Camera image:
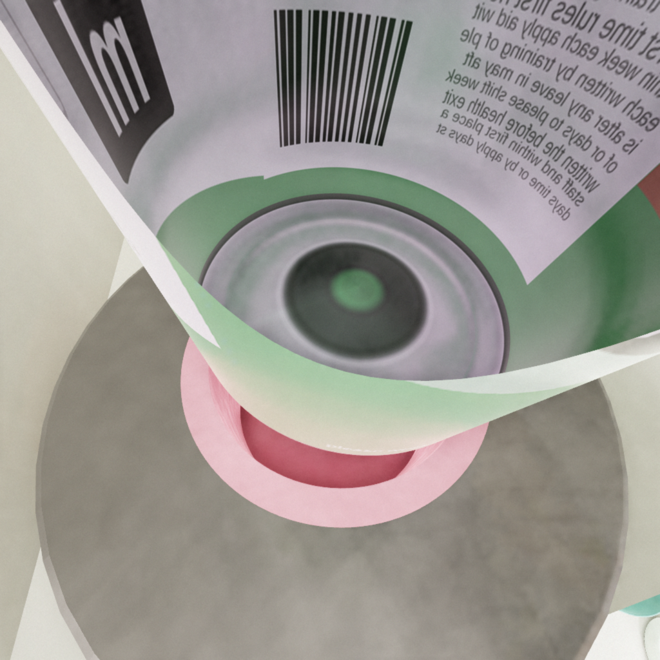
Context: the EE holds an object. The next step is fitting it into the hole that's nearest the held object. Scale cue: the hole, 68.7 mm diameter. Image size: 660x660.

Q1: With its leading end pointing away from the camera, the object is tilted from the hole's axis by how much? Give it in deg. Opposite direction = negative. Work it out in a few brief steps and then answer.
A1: If it were straight, the object would be seen about 41° from end-on
It's seen about 38° from end-on
Its back end leans 41 - 38 = 3° nearer to the camera, so its leading end points further from the camera
So: +3
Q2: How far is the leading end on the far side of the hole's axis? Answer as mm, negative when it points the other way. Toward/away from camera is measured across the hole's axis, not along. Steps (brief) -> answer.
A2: Leading end at (354, 300), hole at (338, 346)
Gap along the axis ≈ 17.8 mm
Pushed straight in, it lands at (347, 341)
Its miss has a component of 5.4 px further from the camera
Scale that way ≈ 3.06 px/mm
Offset = 5.4 / 3.06 = 1.8 mm
So: +1.8
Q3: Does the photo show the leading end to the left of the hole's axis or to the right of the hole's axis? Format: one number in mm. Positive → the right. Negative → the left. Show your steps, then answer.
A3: Leading end at (354, 300), hole at (338, 346)
Gap along the axis ≈ 17.8 mm
Pushed straight in, it lands at (347, 341)
Its miss has a component of 8.7 px to the right
Scale that way ≈ 3.62 px/mm
Offset = 8.7 / 3.62 = 2.4 mm
So: +2.4
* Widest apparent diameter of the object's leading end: 294 px
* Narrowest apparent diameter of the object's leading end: 239 px
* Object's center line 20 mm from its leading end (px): (375, 228)
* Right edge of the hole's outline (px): (465, 364)
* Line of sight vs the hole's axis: 32°
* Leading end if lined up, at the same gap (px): (343, 304)
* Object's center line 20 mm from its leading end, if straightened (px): (367, 222)
